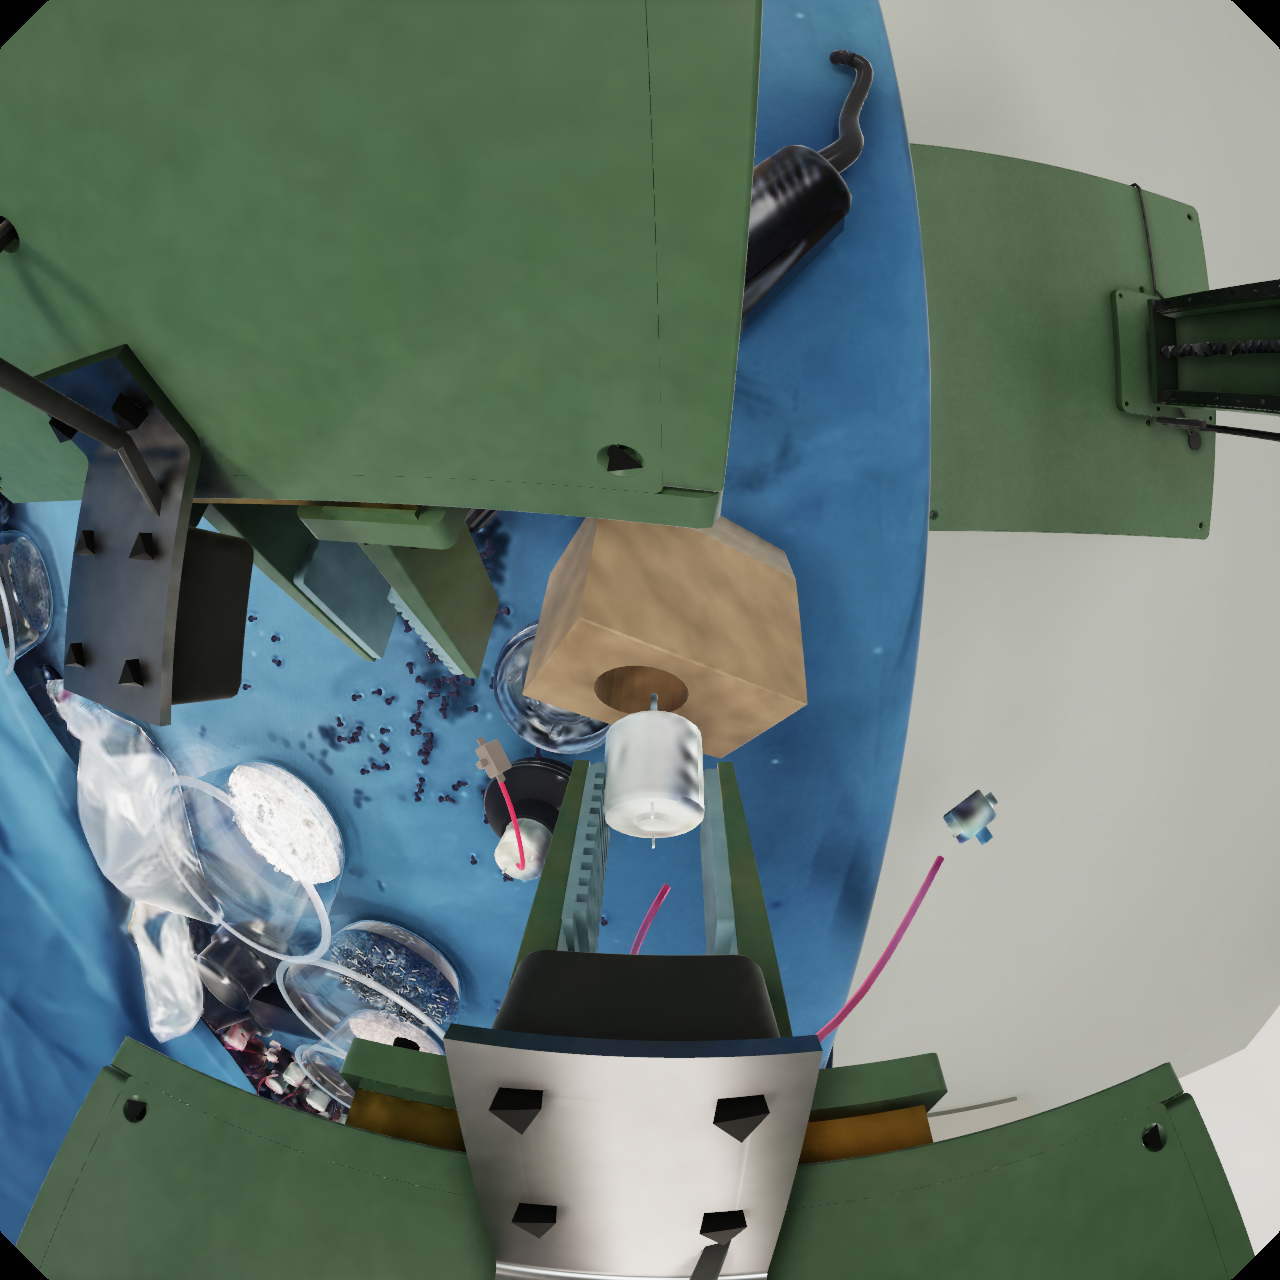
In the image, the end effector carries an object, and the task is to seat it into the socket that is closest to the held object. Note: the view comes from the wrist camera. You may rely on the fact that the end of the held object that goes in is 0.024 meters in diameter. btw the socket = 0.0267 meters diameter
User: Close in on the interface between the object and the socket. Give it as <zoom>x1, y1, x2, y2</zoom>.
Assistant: <zoom>340, 580, 790, 1030</zoom>
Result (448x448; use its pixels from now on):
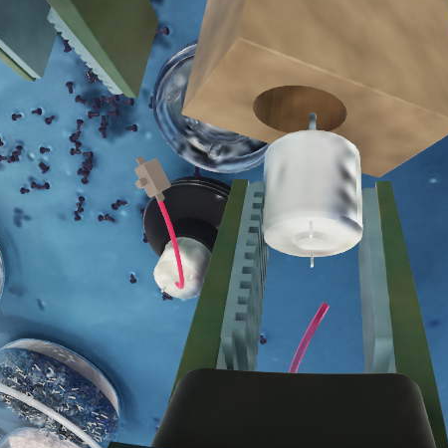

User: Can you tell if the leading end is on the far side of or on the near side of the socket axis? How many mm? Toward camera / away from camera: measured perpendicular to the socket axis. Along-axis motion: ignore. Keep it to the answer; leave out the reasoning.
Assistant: near side, 8.2 mm

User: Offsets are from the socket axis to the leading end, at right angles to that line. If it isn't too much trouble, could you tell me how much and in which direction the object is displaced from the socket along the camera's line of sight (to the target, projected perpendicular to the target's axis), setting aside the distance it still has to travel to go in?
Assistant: 8.2 mm toward the camera

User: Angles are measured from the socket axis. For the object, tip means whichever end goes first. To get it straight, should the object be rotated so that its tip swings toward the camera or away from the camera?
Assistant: Toward the camera

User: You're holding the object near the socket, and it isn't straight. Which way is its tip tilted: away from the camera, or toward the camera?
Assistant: away
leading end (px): x=312, y=114
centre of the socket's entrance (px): x=299, y=111
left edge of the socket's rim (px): x=252, y=107
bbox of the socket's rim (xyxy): [252, 85, 347, 135]
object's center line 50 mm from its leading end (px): x=310, y=294
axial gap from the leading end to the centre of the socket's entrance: 5.5 mm
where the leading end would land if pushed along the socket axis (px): x=314, y=97
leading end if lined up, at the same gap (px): x=298, y=128
